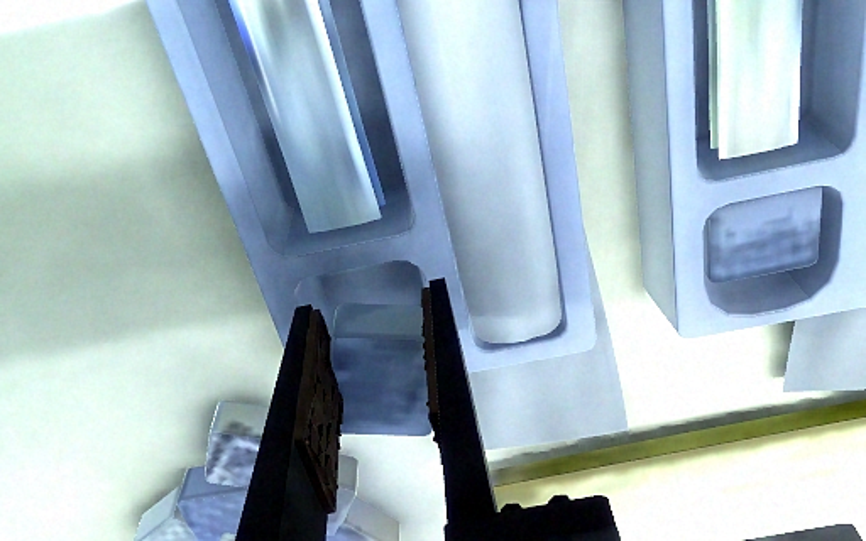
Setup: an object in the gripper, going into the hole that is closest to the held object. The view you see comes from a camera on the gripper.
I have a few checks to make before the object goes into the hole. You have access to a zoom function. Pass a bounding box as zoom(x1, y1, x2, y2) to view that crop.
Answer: zoom(210, 160, 560, 510)
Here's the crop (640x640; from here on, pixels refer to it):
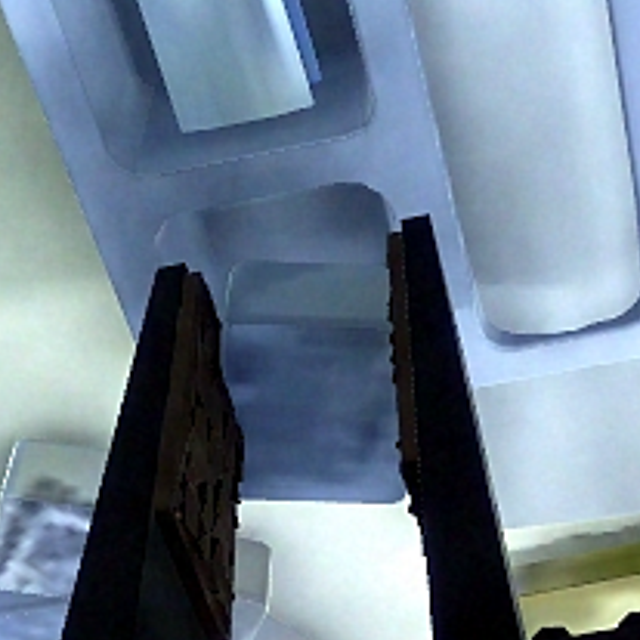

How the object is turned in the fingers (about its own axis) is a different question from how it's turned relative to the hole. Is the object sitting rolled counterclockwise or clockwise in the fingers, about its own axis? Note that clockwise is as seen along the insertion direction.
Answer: Clockwise

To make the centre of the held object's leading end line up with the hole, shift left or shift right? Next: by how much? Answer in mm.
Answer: Left, 5 mm

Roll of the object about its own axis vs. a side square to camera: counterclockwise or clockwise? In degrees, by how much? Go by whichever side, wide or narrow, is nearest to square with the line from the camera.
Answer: 0 degrees
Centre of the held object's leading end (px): (322, 347)
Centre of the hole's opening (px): (290, 293)
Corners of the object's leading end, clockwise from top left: (231, 254), (420, 261), (405, 433), (230, 427)
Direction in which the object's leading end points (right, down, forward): [-0.03, -0.49, 0.87]
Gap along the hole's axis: 14 mm
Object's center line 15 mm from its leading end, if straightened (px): (320, 413)
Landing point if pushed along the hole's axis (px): (323, 293)
